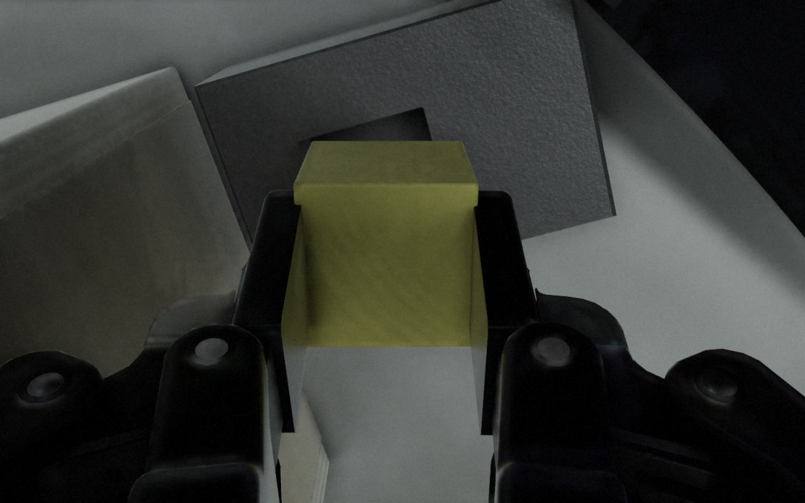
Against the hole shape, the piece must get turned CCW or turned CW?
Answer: CCW
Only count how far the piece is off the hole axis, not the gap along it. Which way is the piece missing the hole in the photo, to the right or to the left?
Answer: It's missing it to the right.
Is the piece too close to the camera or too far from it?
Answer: Too close
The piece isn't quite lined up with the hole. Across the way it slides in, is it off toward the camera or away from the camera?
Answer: toward
